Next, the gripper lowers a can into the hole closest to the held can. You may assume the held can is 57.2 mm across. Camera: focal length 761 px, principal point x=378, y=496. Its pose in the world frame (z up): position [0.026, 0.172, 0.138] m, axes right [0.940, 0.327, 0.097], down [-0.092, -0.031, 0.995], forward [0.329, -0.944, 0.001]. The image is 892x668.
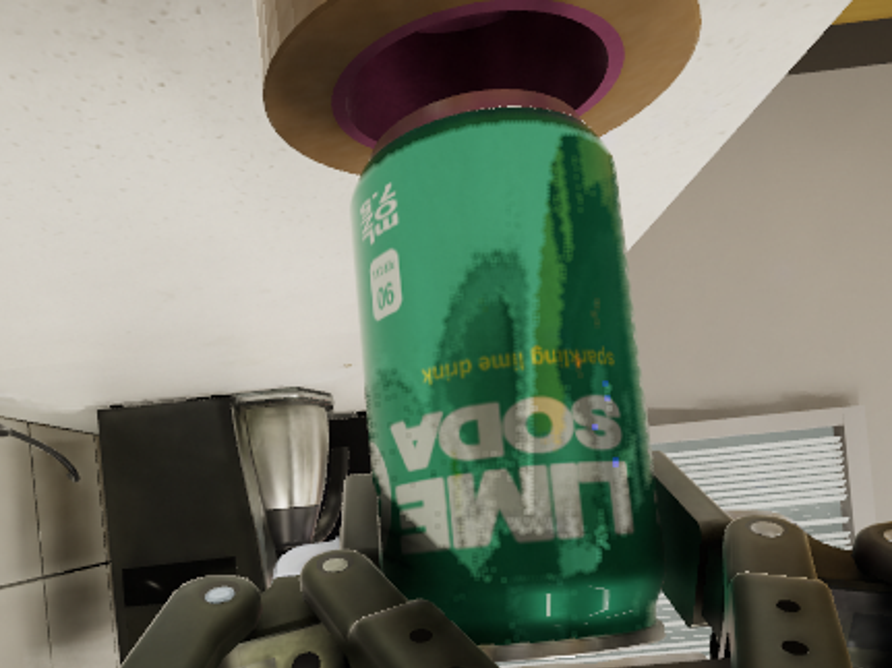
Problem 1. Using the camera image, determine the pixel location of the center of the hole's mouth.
x=474, y=93
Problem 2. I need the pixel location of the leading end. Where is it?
x=474, y=155
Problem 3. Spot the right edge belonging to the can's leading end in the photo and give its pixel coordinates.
x=585, y=135
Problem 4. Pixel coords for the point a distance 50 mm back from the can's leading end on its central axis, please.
x=498, y=377
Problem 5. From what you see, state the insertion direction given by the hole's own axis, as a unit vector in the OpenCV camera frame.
[-0.10, -1.00, 0.00]
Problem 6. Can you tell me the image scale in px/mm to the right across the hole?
4.5
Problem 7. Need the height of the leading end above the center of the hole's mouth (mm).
16.3 mm
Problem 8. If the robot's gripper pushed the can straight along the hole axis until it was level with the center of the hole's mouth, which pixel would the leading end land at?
x=467, y=81
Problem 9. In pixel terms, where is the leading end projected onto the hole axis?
x=481, y=165
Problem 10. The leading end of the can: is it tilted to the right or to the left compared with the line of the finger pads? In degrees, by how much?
0°
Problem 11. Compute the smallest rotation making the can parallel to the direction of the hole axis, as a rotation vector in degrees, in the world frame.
[5, 2, 0]
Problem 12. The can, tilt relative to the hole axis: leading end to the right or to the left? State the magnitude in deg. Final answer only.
0°
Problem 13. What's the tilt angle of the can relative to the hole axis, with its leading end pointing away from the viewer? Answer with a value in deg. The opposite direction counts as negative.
6
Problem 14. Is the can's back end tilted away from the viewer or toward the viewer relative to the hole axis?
toward
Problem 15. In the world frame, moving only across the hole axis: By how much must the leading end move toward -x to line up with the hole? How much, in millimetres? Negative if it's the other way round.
-3.8
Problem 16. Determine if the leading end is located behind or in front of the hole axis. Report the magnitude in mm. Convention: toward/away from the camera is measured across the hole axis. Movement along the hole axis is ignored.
in front, 5.6 mm
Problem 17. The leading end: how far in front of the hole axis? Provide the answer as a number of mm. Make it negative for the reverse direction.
5.6
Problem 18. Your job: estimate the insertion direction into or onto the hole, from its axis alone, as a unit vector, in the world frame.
[0.00, 0.00, -1.00]
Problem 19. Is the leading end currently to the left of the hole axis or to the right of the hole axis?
left
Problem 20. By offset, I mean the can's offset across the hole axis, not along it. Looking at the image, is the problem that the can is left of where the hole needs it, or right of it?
It's left of it.
